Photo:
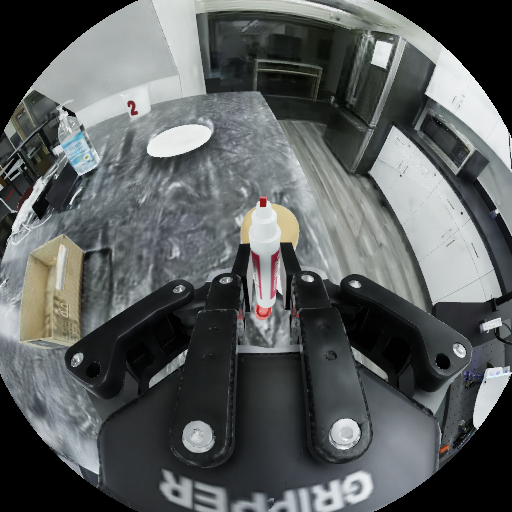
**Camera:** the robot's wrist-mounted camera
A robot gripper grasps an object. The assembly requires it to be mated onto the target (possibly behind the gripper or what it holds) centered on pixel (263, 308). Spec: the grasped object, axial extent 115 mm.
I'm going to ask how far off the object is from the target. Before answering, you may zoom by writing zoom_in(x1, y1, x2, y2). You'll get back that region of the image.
zoom_in(200, 260, 300, 360)
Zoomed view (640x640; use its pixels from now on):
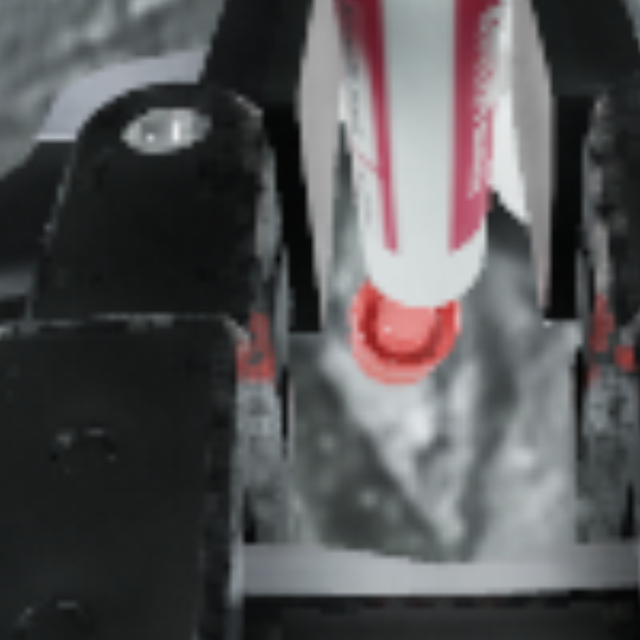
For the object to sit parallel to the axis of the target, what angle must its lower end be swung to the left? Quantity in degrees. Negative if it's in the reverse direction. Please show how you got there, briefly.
Lower end at [423, 254]
50 mm back along its center line: [420, 78]
If it were straight, that would be at [465, 136]
The difference has a component of 43.1 px to the left
At about 9.19 px/mm, that's 43.1 / 9.19 = 4.7 mm
Its top leans asin(4.7 / 50) = 5° that way, so its lower end points to the right
Answer: 5
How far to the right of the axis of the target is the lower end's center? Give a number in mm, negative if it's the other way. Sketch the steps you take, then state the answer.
Lower end at [423, 254], target at [407, 312]
Gap along the axis ≈ 29.4 mm
Pushed straight on, it lands at [408, 299]
Its miss has a component of 0.5 px to the right
Scale that way ≈ 5.99 px/mm
Offset = 0.5 / 5.99 = 0.1 mm
Answer: 0.1
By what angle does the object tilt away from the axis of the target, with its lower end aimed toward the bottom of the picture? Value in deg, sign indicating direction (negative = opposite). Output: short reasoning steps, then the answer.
Lower end at [423, 254]
50 mm back along its center line: [420, 78]
If it were straight, that would be at [465, 136]
The difference has a component of 59.5 px toward the top of the picture
At about 8.59 px/mm, that's 59.5 / 8.59 = 6.9 mm
Its top leans asin(6.9 / 50) = 8° that way, so its lower end points toward the bottom of the picture
Answer: 8
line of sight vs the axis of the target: 13°
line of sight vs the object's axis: 23°
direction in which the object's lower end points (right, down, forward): [0.05, 0.58, 0.81]
